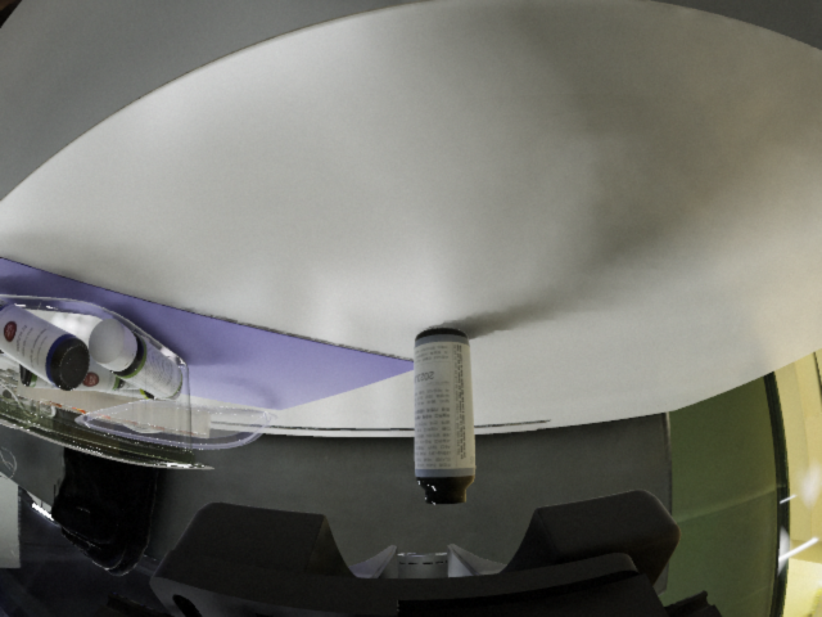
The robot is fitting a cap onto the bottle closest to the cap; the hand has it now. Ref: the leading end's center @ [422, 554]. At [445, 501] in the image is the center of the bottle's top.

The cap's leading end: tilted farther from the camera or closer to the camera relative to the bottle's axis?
farther

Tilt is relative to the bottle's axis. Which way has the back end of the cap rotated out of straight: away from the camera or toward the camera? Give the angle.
Toward the camera, 11°

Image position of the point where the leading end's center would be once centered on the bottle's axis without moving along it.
[445, 558]

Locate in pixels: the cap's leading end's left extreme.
[396, 554]

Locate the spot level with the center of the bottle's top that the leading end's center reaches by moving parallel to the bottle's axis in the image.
[422, 500]

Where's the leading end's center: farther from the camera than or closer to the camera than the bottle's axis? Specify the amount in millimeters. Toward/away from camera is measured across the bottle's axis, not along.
Can't tell exactly from this view: probably between 3.0 mm closer and 17.0 mm farther. A closer look or another angle would help.

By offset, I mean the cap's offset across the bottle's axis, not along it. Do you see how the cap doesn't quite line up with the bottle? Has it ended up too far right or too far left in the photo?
It's ended up too far left.

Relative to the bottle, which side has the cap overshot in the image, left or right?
Left

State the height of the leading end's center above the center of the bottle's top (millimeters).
23.8

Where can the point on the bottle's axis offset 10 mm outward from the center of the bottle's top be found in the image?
[445, 525]

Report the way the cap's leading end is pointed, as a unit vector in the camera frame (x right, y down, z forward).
[-0.01, -0.83, 0.56]
